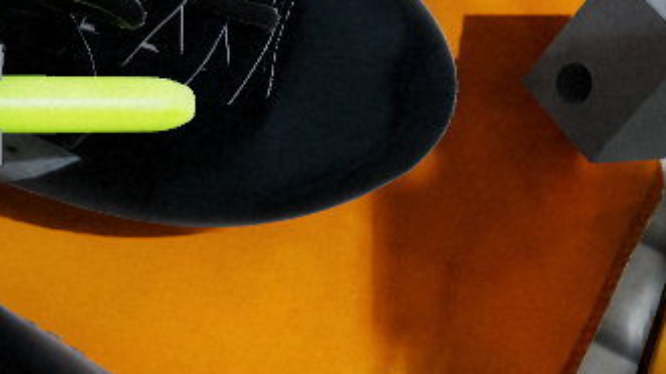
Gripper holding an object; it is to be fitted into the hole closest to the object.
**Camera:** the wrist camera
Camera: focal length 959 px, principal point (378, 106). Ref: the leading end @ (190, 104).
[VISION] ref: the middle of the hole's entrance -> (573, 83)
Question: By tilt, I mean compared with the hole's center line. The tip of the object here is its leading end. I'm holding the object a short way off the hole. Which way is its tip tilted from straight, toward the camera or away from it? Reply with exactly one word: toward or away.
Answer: toward
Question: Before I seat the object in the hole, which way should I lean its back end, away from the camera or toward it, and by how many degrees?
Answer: Toward the camera, by 14 degrees.
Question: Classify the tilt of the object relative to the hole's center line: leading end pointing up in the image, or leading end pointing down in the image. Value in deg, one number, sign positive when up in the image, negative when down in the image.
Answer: 1
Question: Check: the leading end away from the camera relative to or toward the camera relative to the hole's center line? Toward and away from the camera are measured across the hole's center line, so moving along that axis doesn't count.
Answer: toward
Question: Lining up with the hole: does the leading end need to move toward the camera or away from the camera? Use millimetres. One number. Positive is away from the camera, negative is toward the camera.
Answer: 3.4
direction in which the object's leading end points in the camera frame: [0.85, 0.01, 0.53]
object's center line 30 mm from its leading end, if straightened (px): (39, 102)
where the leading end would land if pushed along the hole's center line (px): (582, 109)
